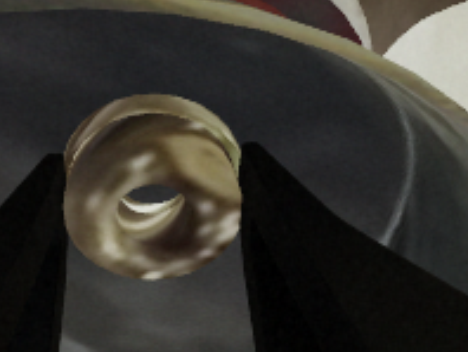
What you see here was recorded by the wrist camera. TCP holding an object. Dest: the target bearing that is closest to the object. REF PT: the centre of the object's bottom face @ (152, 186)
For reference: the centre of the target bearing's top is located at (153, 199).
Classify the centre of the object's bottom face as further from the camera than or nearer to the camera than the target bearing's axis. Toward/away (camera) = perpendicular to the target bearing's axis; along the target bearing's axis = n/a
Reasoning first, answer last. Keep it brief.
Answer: Leading end at (152, 186), target bearing at (153, 199)
Gap along the axis ≈ 0.5 mm
Pushed straight on, it lands at (152, 185)
Its miss has a component of 14.8 px nearer to the camera
Scale that way ≈ 3.99 px/mm
Offset = 14.8 / 3.99 = 3.7 mm
Answer: Nearer
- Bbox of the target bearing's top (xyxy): [56, 114, 249, 271]
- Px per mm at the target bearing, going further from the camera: 3.9
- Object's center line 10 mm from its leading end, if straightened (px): (152, 214)
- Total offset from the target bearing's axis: 3.7 mm
